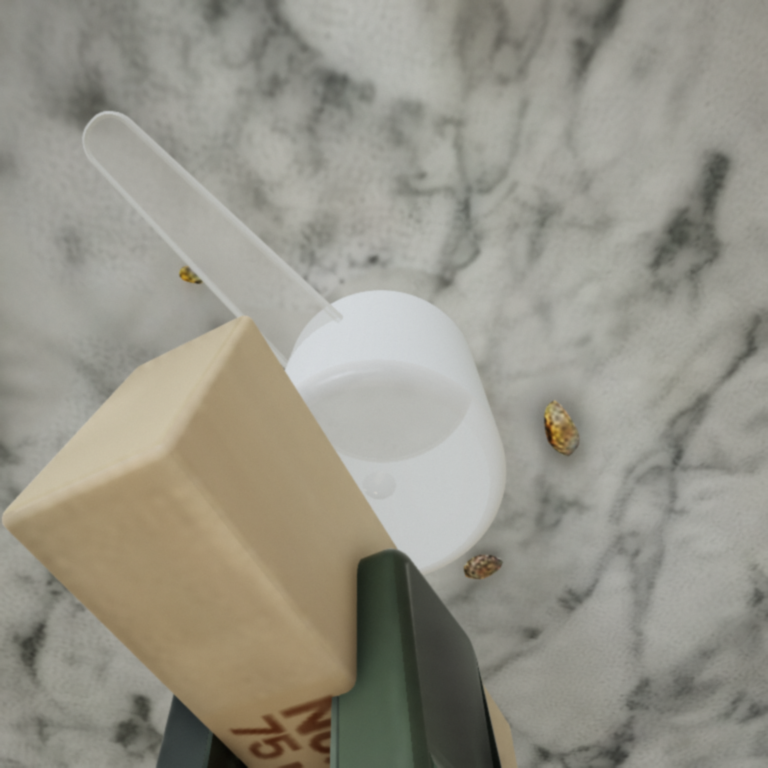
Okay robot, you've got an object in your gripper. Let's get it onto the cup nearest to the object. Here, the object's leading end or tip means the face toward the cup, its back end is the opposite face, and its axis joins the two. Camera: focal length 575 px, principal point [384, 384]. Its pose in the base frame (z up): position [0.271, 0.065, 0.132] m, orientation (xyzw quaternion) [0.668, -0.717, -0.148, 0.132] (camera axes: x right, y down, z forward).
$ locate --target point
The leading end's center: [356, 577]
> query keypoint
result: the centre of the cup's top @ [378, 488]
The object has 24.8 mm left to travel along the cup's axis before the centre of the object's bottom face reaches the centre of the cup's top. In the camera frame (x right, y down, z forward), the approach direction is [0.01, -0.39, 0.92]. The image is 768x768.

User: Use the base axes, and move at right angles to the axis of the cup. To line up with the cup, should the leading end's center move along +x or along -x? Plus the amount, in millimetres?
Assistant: -x, 3 mm
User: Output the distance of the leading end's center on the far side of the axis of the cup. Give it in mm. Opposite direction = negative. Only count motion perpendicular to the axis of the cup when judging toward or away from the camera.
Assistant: -2
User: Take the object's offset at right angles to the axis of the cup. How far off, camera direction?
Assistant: 2 mm too close to the camera.
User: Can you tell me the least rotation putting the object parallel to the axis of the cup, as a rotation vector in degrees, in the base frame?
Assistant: [1, 4, 0]
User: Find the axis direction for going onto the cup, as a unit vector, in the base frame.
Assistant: [0.00, 0.00, -1.00]
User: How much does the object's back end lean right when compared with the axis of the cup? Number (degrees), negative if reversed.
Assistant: 0
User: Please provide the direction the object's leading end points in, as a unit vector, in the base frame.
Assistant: [0.07, -0.01, -1.00]
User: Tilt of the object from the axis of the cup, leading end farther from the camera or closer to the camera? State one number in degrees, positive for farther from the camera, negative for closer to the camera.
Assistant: -4
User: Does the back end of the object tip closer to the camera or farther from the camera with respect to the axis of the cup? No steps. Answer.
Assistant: farther
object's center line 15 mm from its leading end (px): [348, 683]
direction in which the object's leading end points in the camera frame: [0.01, -0.45, 0.89]
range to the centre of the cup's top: 10.0 cm
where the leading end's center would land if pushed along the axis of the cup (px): [364, 475]
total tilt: 4°
